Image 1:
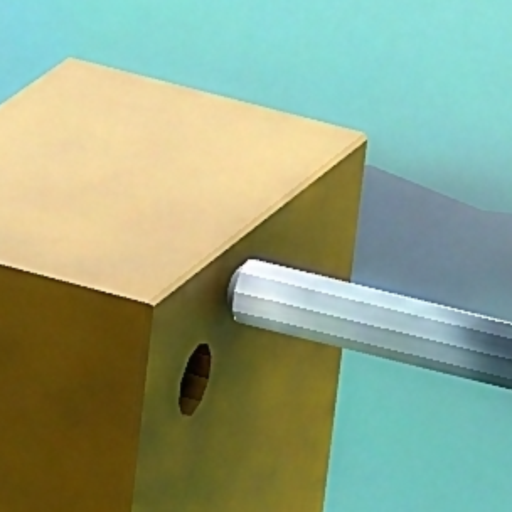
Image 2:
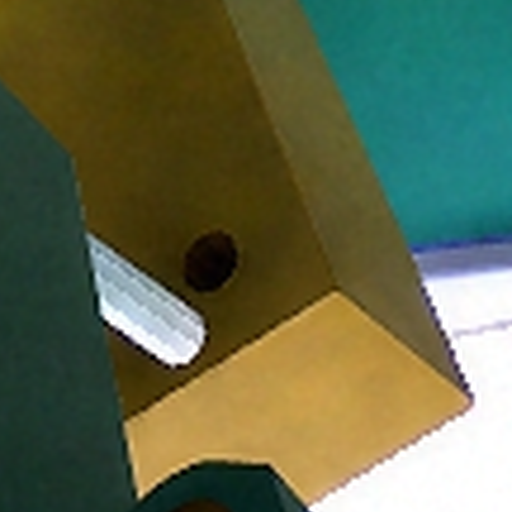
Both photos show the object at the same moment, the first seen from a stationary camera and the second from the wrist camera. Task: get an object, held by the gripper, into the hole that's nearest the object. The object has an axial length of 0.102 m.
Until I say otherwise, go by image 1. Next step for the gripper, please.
Move the object 8.3 mm down in the image and 1.4 mm toward the camera. Then guide it straight in.
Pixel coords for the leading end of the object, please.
(235, 288)
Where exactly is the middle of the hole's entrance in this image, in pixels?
(195, 380)
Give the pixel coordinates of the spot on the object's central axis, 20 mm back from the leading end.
(455, 342)
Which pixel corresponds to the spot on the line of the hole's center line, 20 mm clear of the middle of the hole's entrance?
(415, 439)
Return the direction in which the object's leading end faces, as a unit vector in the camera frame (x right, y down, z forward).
[-0.93, -0.23, 0.29]
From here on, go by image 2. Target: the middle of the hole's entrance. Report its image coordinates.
(209, 262)
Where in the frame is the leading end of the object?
(186, 341)
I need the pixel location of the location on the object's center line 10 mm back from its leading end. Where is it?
(130, 300)
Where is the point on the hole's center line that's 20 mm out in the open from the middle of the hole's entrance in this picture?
(95, 173)
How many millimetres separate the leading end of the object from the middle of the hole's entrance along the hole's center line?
0.8 mm
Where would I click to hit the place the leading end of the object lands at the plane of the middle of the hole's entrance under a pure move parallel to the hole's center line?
(190, 344)
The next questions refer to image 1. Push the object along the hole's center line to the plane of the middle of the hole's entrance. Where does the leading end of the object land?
(226, 285)
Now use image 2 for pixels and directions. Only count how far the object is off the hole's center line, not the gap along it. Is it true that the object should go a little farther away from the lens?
Yes
